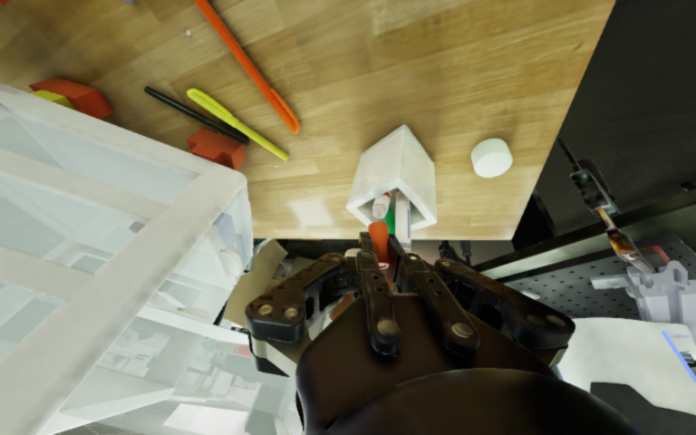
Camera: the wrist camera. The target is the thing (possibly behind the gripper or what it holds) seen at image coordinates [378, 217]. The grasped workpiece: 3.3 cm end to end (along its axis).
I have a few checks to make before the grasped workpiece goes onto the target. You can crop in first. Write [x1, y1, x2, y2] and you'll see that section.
[340, 180, 440, 280]
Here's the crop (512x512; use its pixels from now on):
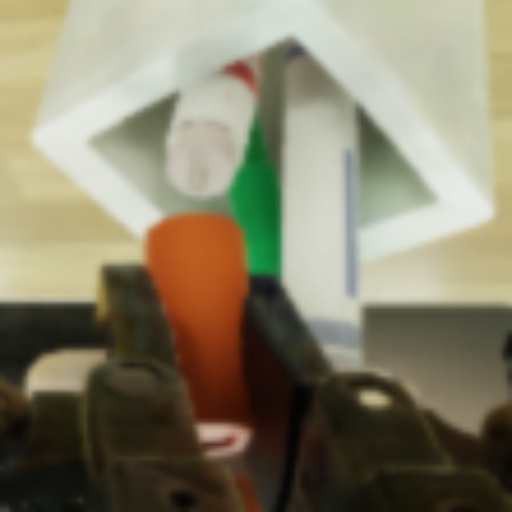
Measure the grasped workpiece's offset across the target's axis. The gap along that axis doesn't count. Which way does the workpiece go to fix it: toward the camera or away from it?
Away from the camera, 9.3 mm.
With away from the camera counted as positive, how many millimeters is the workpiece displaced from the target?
-9.3 mm
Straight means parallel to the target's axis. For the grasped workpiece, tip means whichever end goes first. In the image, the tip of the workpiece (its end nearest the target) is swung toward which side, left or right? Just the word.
left
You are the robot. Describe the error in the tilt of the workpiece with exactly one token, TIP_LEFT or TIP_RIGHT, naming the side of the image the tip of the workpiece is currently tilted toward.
TIP_LEFT
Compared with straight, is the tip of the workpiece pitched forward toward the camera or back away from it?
The tip is pitched forward toward the camera.
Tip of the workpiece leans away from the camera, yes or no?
No
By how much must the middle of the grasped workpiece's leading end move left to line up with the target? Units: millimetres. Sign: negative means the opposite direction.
0.9
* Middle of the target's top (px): (195, 193)
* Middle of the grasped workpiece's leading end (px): (193, 237)
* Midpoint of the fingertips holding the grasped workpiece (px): (186, 324)
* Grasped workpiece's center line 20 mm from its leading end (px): (201, 355)
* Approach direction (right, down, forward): [0.22, -0.75, 0.62]
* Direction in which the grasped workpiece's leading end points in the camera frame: [0.02, -0.85, 0.52]
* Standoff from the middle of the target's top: 16.8 mm
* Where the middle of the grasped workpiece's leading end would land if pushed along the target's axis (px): (206, 158)
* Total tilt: 14°
